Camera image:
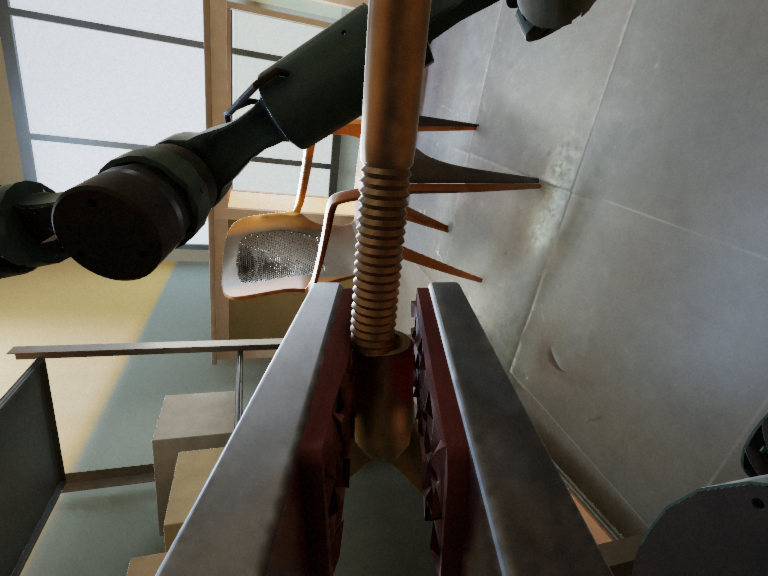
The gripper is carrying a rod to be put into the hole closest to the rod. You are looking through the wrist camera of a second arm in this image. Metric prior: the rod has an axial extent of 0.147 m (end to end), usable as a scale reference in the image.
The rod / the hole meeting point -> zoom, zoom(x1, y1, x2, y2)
zoom(170, 100, 460, 390)
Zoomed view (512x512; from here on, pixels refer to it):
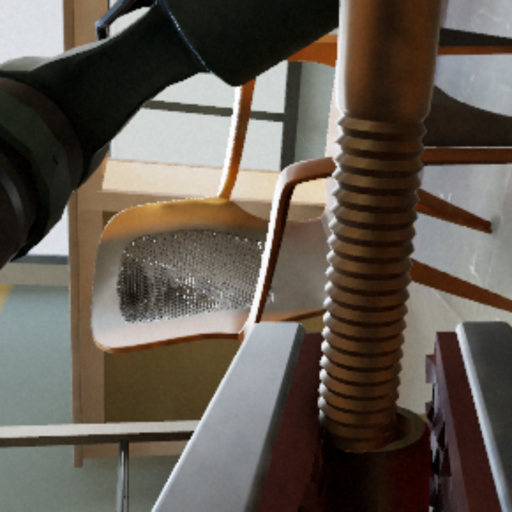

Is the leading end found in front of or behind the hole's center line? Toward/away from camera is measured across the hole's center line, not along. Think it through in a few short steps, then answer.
Leading end at (355, 439), hole at (375, 426)
Gap along the axis ≈ 1.2 mm
Pushed straight in, it lands at (355, 452)
Its miss has a component of 25.5 px toward the viewer
Scale that way ≈ 5.83 px/mm
Offset = 25.5 / 5.83 = 4.4 mm
So: In front

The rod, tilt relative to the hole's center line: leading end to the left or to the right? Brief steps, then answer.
Leading end at (355, 439)
30 mm back along its center line: (387, 45)
If it were straight, that would be at (346, 43)
The difference has a component of 40.6 px to the right
At about 15.11 px/mm, that's 40.6 / 15.11 = 2.7 mm
Its rear end leans asin(2.7 / 30) = 5° that way, so its leading end points to the left
So: Left

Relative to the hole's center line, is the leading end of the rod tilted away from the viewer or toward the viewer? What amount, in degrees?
2 deg away

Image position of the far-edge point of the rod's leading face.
(355, 419)

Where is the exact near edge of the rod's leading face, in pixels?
(354, 460)

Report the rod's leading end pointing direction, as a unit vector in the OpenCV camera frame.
[-0.08, 0.92, 0.38]

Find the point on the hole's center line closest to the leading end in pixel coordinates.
(375, 414)
